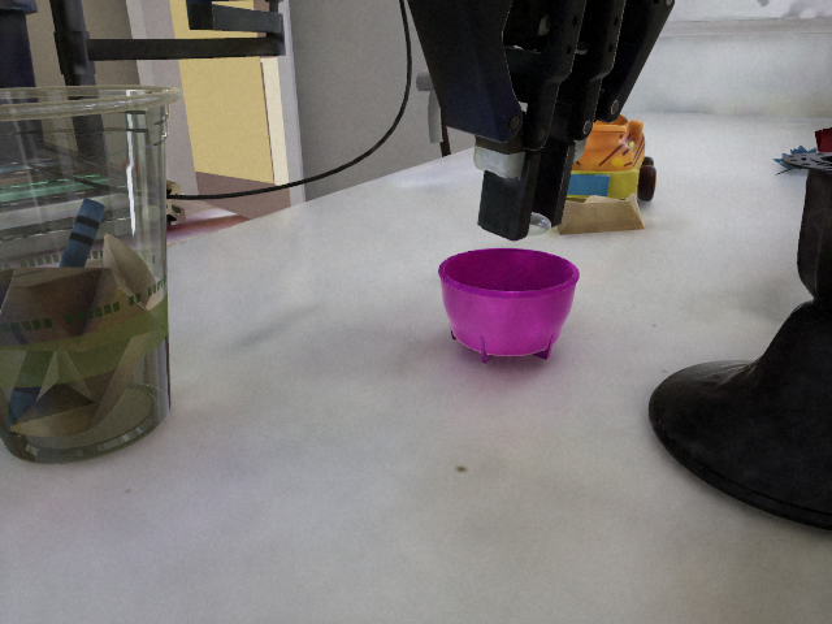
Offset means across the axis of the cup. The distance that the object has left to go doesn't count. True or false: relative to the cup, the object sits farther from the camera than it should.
True

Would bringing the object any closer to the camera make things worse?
No

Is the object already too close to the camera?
No

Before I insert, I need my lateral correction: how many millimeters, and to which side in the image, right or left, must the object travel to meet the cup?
6.7 mm, left
